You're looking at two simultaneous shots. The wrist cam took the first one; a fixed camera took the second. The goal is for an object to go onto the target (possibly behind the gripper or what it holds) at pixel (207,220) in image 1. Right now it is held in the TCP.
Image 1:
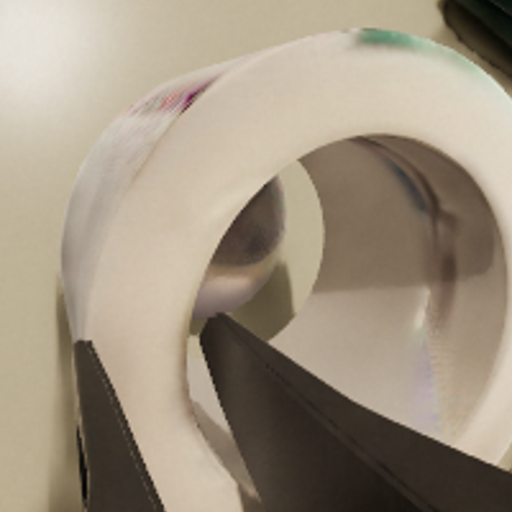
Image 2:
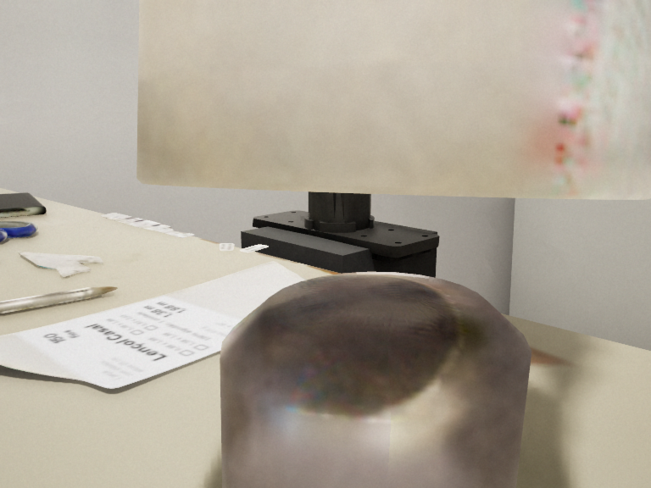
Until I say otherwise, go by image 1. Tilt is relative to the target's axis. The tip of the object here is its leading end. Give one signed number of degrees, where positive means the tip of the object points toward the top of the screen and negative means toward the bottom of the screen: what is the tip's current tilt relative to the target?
7
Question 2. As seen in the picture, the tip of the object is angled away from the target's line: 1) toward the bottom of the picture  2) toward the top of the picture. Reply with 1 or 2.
2
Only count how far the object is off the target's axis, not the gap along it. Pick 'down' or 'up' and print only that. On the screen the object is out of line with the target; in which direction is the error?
down
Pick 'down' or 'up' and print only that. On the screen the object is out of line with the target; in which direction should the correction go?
up
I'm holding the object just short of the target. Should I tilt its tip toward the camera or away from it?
Away from the camera.
